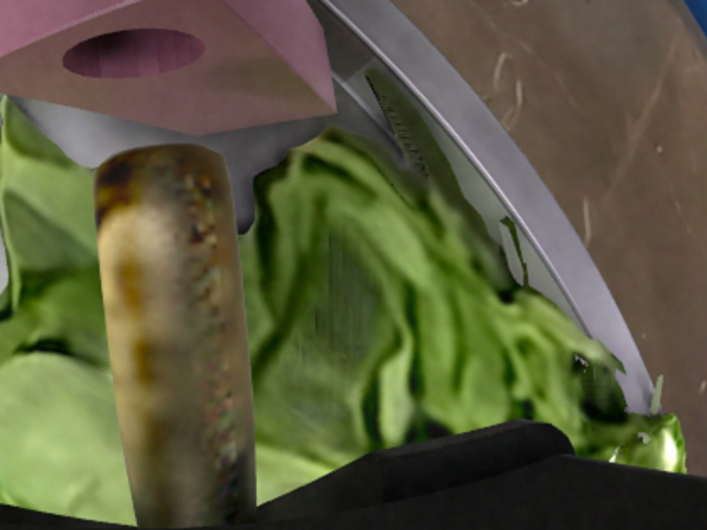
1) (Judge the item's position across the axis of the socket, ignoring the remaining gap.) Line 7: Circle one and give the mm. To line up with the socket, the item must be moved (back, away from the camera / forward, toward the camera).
Forward, toward the camera, 2.3 mm

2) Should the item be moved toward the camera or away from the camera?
toward the camera

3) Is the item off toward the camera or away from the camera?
away from the camera

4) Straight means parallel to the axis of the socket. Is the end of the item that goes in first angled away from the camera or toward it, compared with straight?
away

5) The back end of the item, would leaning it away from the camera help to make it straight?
Yes

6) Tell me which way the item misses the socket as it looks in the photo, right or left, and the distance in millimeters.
Right, 2.8 millimeters

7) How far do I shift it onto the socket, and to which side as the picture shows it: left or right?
2.8 mm to the left
